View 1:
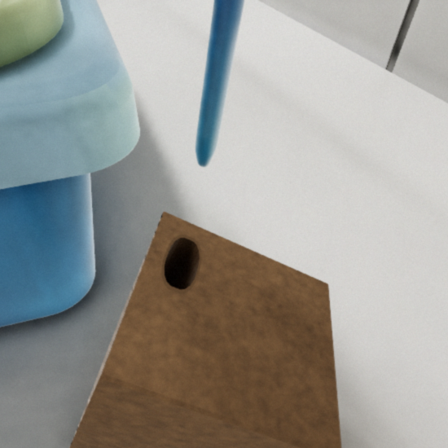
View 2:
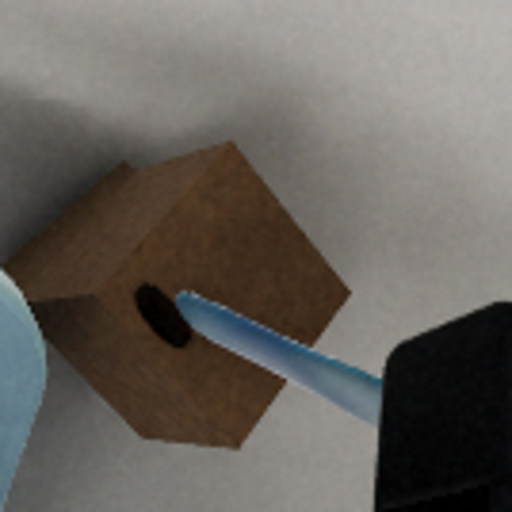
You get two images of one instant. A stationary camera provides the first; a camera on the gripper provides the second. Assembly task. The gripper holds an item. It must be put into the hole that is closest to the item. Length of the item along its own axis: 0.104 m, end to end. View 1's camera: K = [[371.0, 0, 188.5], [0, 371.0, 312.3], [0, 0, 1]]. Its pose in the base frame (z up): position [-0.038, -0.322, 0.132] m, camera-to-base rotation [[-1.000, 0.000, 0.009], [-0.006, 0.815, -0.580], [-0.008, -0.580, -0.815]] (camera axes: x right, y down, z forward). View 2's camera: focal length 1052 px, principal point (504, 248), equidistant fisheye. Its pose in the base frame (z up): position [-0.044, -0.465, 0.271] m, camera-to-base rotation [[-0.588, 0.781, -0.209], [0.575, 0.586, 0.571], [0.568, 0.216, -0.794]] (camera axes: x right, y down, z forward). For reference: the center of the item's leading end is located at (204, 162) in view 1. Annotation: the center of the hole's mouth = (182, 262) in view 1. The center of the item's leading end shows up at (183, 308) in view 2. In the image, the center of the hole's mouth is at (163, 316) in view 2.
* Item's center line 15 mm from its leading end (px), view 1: (217, 76)
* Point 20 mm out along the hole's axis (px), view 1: (220, 190)
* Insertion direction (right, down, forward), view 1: [-0.36, 0.54, 0.76]
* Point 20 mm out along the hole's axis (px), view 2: (214, 312)
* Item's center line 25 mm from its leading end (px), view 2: (246, 339)
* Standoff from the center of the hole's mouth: 20.6 mm
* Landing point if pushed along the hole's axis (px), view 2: (132, 312)
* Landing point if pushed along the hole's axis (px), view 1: (169, 238)

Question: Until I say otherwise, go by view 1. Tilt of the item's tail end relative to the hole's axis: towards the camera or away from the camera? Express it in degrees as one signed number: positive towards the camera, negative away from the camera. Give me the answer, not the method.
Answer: 8

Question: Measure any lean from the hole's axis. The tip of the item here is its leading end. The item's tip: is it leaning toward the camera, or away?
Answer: away

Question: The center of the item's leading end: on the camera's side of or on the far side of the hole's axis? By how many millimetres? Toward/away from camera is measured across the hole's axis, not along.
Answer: 5.0 mm to the far side

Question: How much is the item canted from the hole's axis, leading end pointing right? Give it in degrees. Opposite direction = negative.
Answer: 13

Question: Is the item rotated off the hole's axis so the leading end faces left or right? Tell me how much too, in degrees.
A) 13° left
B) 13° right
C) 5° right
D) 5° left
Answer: B
